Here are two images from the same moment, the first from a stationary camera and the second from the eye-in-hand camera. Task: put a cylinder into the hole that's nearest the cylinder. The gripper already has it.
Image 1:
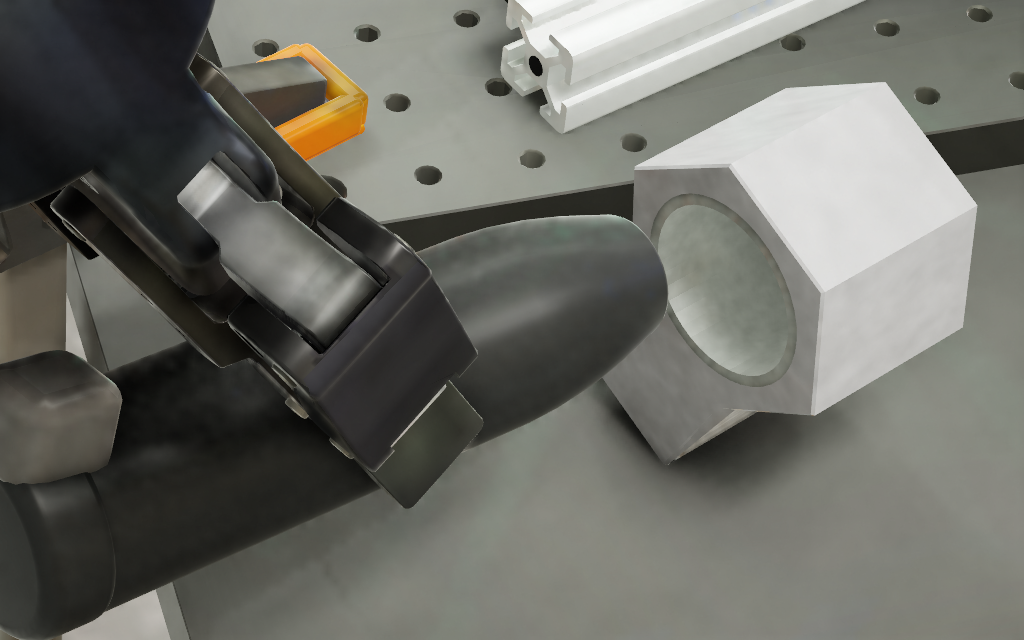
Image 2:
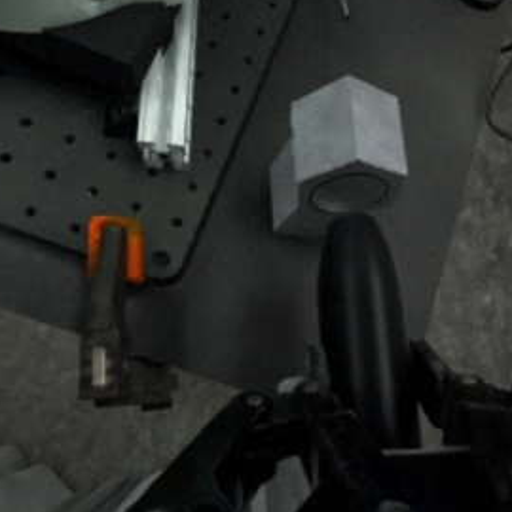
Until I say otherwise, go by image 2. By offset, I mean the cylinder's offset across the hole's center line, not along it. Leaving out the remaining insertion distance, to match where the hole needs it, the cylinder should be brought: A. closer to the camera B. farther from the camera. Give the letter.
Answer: B
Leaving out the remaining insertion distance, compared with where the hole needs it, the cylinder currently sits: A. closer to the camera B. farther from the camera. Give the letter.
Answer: A
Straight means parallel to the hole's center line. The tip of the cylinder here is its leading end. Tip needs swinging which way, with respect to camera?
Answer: Toward the camera.
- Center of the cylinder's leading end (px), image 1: (630, 272)
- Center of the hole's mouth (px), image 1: (721, 291)
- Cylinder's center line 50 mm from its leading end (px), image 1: (436, 353)
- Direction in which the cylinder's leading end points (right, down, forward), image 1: [0.76, -0.32, 0.56]
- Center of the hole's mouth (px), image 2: (348, 195)
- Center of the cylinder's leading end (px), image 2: (351, 224)
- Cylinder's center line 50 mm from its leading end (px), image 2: (361, 322)
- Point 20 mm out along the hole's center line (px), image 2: (352, 230)
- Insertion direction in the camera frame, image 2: [-0.08, -0.98, 0.17]
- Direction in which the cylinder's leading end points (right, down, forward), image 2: [-0.06, -0.96, 0.27]
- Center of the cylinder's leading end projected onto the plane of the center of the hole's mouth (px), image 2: (346, 180)
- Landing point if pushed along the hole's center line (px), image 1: (715, 226)
